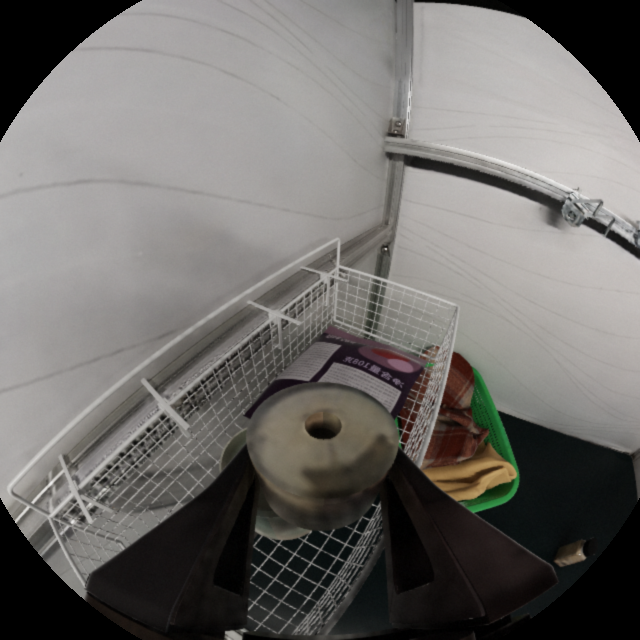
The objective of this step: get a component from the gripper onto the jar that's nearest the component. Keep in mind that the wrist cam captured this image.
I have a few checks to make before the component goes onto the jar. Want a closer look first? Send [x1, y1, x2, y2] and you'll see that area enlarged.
[180, 300, 510, 630]
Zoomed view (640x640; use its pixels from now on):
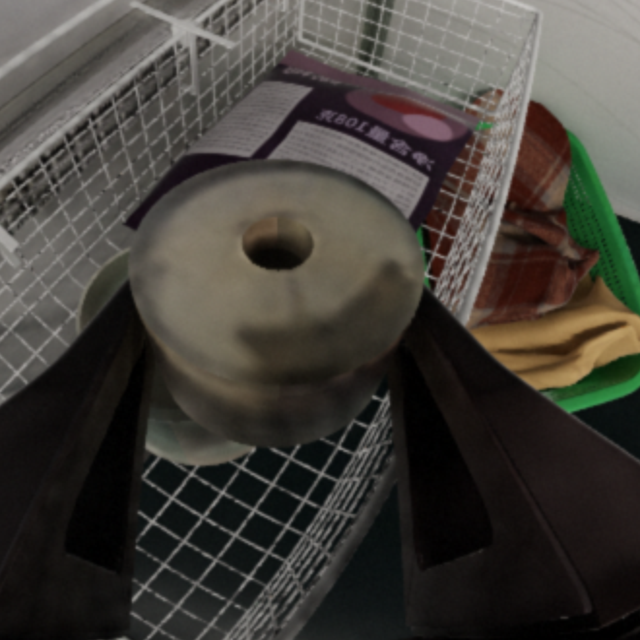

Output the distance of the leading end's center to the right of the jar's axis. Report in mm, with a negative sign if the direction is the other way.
22.2

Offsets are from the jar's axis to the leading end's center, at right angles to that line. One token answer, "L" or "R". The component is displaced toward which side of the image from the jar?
R

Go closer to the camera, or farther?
Farther.

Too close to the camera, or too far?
Too close.

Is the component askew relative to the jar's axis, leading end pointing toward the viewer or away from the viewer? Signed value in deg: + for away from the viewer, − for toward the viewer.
-11

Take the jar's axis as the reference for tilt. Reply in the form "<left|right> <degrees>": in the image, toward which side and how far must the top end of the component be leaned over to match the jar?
left 3
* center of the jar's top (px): (167, 318)
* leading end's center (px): (272, 344)
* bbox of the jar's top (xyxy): [76, 237, 264, 408]
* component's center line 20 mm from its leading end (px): (275, 296)
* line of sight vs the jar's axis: 22°
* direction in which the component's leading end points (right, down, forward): [-0.02, 0.90, 0.43]
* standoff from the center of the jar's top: 5.9 mm
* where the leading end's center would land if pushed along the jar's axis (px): (271, 351)
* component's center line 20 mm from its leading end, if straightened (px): (275, 314)
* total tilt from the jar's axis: 12°
